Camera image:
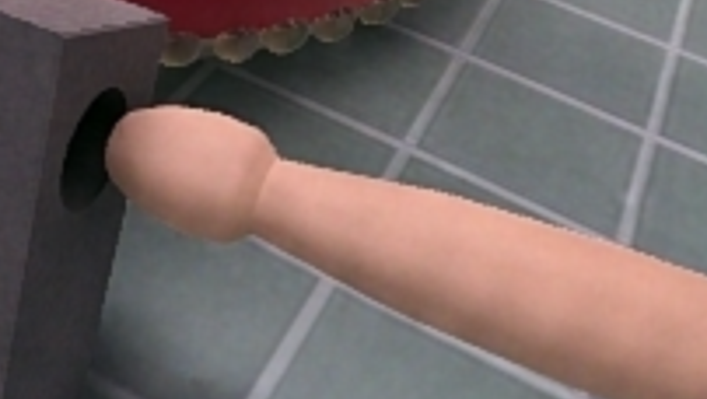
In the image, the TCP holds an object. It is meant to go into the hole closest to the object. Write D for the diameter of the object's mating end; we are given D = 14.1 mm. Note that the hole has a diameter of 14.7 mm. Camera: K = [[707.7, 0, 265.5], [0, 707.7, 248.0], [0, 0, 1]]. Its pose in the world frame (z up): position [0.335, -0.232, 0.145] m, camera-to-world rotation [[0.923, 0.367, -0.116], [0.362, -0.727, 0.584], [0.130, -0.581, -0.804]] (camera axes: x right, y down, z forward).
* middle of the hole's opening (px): (96, 151)
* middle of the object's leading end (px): (115, 142)
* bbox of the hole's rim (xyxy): [60, 87, 127, 212]
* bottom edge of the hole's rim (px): (72, 213)
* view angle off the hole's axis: 68.1 degrees
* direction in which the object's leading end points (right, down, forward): [-0.93, -0.35, 0.12]
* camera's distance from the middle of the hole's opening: 8.2 cm
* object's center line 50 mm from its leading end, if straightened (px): (535, 306)
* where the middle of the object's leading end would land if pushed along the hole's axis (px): (110, 140)
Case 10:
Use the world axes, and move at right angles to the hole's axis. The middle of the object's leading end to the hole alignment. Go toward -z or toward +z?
+z
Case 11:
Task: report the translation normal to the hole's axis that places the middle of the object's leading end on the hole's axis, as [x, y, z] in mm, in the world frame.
[0.0, -3.1, 1.1]
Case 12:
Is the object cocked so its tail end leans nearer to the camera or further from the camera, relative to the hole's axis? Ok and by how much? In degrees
nearer, 0.2 degrees
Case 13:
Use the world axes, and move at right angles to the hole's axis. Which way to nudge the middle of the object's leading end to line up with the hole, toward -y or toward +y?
-y
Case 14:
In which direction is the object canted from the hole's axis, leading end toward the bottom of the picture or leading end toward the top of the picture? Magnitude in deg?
down, 1.2 degrees
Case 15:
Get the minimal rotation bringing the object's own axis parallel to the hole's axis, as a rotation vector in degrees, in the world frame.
[0, 1, -1]
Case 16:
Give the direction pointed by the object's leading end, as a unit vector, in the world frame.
[-1.00, -0.01, -0.02]
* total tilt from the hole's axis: 1.2 degrees
